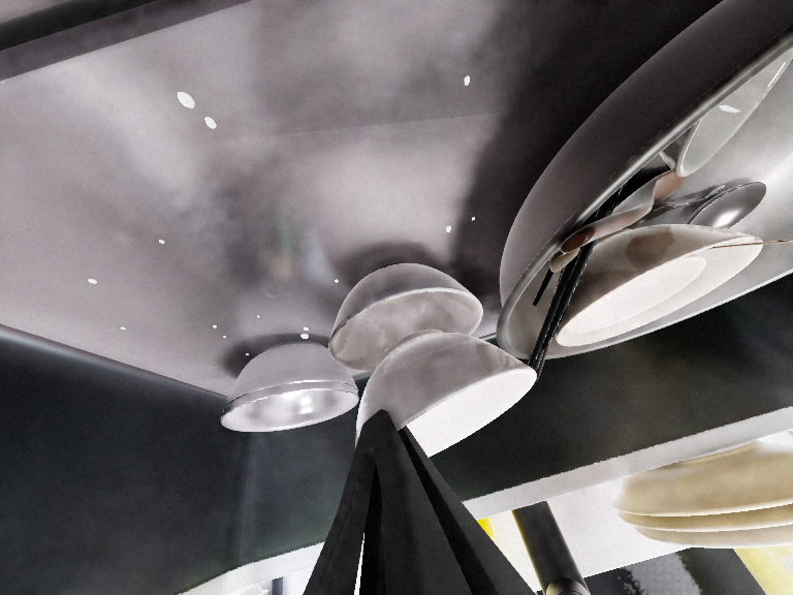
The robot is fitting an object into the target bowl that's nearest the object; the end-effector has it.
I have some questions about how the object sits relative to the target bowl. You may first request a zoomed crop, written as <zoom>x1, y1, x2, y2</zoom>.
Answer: <zoom>260, 240, 530, 510</zoom>
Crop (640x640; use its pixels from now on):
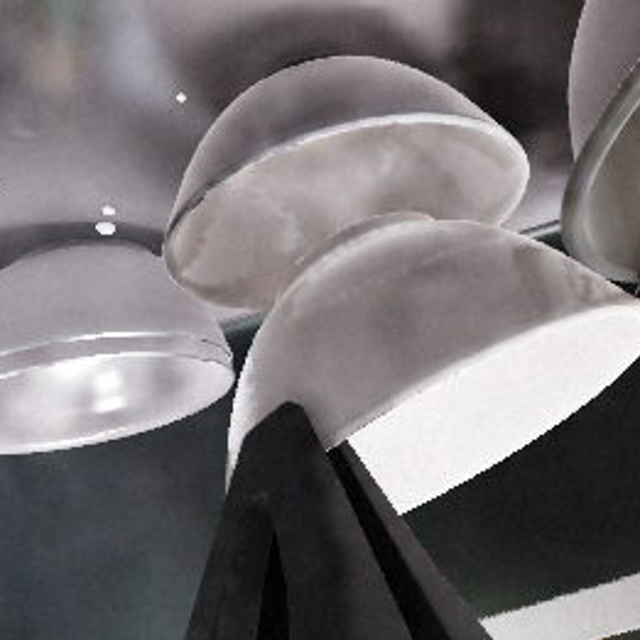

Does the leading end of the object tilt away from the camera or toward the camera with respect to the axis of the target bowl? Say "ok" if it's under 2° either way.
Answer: Away

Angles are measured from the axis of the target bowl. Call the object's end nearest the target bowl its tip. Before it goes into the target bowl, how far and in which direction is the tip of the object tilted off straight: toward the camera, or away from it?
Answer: 5° away from the camera

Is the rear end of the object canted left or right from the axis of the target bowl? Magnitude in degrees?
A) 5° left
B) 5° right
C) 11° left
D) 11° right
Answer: D

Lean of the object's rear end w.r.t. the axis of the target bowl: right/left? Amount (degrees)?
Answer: Right, 11°

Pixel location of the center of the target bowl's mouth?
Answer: (352, 234)

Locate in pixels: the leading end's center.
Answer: (359, 269)

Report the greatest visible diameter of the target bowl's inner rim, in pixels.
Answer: 361 px

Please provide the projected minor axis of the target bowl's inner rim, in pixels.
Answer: 160 px

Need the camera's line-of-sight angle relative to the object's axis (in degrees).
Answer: 64°

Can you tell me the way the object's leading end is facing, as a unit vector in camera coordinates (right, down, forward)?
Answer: [-0.39, -0.67, 0.63]

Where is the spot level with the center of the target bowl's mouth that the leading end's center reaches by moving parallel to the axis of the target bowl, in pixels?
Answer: (349, 234)

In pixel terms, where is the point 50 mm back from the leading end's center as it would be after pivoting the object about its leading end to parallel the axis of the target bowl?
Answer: (412, 450)
